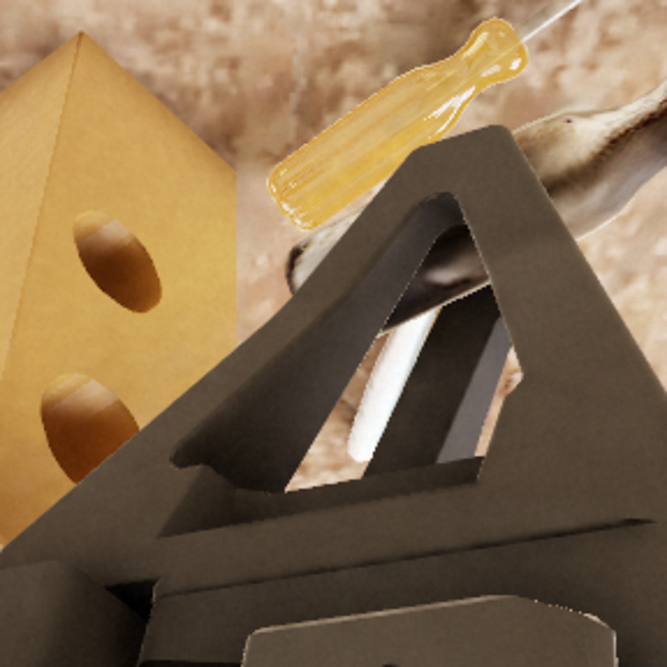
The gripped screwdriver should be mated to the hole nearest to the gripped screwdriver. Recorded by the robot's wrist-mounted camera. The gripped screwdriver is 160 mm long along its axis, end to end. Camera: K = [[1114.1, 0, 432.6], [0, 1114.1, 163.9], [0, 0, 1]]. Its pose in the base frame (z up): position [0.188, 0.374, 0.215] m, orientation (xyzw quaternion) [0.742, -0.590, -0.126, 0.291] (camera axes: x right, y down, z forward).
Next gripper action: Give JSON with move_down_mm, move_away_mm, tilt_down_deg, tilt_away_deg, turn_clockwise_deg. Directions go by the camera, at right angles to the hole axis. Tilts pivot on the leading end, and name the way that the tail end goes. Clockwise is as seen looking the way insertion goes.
{"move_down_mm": -0.3, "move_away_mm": -6.0, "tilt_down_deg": -6, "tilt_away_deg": -5, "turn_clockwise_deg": 0}
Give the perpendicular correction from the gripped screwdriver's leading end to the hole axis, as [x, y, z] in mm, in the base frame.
[2.5, 3.0, 4.6]
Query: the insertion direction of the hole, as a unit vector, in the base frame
[-0.78, 0.63, 0.00]
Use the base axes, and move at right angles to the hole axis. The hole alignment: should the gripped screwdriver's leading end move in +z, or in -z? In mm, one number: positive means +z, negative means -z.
4.6
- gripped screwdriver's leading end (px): (303, 304)
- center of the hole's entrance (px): (96, 436)
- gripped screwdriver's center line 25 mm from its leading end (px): (456, 227)
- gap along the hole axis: 35.8 mm
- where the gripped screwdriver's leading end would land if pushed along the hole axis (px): (118, 425)
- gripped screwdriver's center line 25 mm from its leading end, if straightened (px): (444, 211)
